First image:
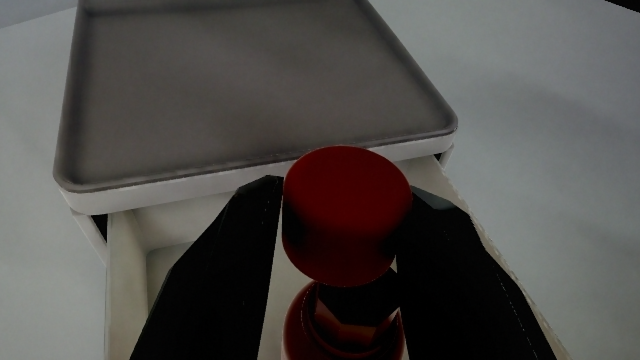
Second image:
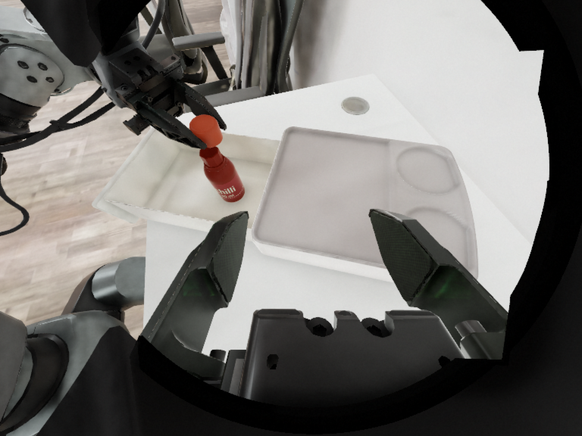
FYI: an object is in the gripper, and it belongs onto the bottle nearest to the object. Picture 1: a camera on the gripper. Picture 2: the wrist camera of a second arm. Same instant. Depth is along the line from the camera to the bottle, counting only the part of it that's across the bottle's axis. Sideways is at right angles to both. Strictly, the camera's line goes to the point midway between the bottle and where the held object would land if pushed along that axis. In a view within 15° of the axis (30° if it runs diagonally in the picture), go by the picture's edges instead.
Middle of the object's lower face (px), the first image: (339, 237)
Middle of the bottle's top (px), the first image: (359, 285)
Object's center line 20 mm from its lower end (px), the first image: (349, 183)
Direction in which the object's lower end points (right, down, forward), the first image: [-0.08, 0.72, 0.69]
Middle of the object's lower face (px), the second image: (209, 138)
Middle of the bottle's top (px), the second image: (208, 151)
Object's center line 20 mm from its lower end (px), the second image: (202, 123)
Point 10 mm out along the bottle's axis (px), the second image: (205, 145)
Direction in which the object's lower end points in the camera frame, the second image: [-0.05, 0.37, 0.93]
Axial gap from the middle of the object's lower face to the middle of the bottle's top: 17 mm
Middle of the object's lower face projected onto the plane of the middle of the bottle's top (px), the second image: (215, 149)
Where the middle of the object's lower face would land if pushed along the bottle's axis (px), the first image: (332, 268)
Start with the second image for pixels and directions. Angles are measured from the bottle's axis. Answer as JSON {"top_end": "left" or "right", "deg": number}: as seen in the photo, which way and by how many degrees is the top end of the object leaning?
{"top_end": "right", "deg": 2.1}
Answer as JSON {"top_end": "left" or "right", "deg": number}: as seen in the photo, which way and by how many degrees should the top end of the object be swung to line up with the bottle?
{"top_end": "left", "deg": 2.1}
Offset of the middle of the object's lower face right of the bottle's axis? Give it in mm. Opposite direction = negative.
9
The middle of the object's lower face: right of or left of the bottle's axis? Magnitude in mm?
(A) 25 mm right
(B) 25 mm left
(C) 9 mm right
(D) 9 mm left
C
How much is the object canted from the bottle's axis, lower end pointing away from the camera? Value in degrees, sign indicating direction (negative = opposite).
4.5
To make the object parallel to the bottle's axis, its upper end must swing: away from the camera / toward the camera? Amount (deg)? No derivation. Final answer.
Away, 4.5°
